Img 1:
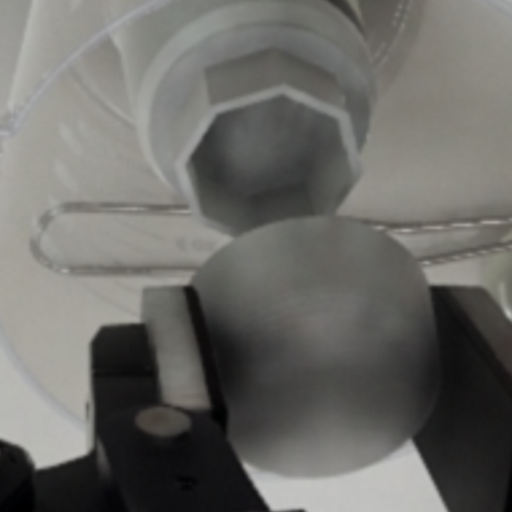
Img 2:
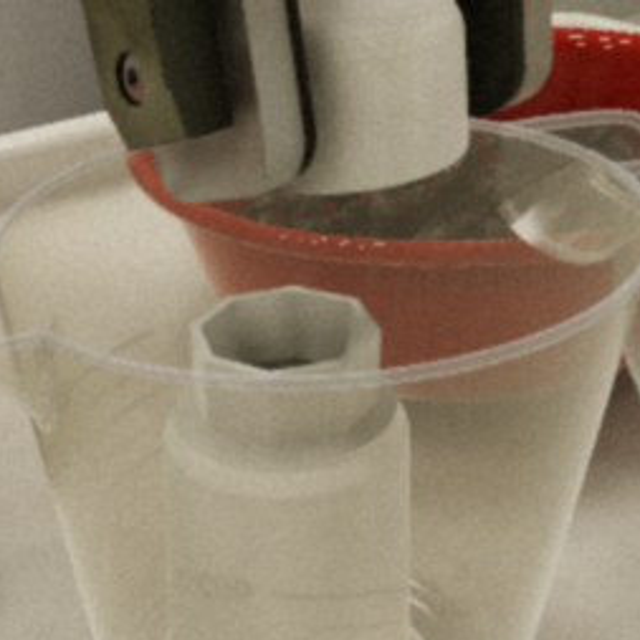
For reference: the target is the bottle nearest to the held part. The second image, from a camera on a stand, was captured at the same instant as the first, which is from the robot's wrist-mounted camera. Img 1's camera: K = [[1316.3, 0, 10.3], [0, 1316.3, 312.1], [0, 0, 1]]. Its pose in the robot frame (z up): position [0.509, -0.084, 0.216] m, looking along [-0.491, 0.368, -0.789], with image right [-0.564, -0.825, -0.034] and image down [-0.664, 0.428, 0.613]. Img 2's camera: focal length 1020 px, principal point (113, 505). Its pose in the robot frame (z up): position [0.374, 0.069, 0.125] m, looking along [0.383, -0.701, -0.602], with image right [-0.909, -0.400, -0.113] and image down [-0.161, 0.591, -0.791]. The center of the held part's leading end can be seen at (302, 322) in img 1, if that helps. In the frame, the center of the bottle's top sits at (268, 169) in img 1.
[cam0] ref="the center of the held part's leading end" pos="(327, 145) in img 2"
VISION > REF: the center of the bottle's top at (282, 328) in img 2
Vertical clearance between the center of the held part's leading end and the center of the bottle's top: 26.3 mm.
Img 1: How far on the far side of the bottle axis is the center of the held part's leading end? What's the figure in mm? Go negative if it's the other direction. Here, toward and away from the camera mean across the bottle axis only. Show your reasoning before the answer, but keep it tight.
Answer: Img 1: leading end at (302, 322), bottle at (268, 169)
Img 2: leading end at (327, 145), bottle at (282, 328)
Let g be the gap along the axis, d the offset away from img 1's camera, and s the offset to the right in img 1
s ≈ -0.1 mm
In img 1 it looks 20.0 mm out along the axis: 0.54 g + 0.84 d = 20.0
In img 2 it looks 21.4 mm out along the axis: 0.88 g - 0.26 d + 0.39 s = 21.4
Solving: g = 26.4 mm, d = 6.8 mm
So: 6.8

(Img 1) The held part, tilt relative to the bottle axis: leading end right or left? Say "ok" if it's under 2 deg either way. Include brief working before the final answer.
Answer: Leading end at (302, 322)
10 mm back along its center line: (314, 372)
If it were straight, that would be at (313, 373)
The difference has a component of 0.8 px right
At about 8.42 px/mm, that's 0.8 / 8.42 = 0.1 mm
Its back end leans asin(0.1 / 10) = 1° that way, so its leading end points left
So: ok
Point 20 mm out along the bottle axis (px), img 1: (287, 251)
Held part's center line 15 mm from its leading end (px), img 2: (329, 9)
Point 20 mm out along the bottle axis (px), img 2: (280, 187)
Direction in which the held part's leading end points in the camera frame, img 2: [0.11, 0.80, 0.60]
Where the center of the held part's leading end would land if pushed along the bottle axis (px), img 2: (324, 339)
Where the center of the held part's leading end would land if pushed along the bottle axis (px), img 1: (276, 208)
